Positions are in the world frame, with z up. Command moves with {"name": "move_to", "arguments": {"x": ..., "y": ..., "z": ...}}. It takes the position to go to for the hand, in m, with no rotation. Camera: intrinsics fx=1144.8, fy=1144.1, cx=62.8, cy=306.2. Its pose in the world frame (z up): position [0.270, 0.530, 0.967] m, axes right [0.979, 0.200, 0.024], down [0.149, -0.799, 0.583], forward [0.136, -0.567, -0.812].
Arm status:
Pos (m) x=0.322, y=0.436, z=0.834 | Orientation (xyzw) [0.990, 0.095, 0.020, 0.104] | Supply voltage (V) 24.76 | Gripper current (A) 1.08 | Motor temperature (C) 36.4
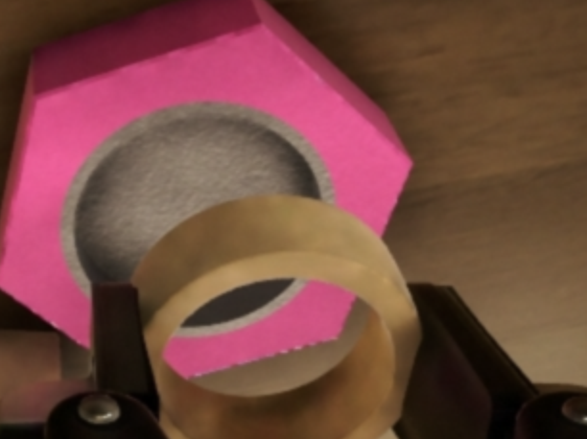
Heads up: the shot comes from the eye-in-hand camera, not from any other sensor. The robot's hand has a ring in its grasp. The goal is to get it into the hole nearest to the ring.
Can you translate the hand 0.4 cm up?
{"name": "move_to", "arguments": {"x": 0.322, "y": 0.436, "z": 0.838}}

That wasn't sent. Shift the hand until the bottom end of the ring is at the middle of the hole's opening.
{"name": "move_to", "arguments": {"x": 0.318, "y": 0.430, "z": 0.802}}

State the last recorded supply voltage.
24.76 V
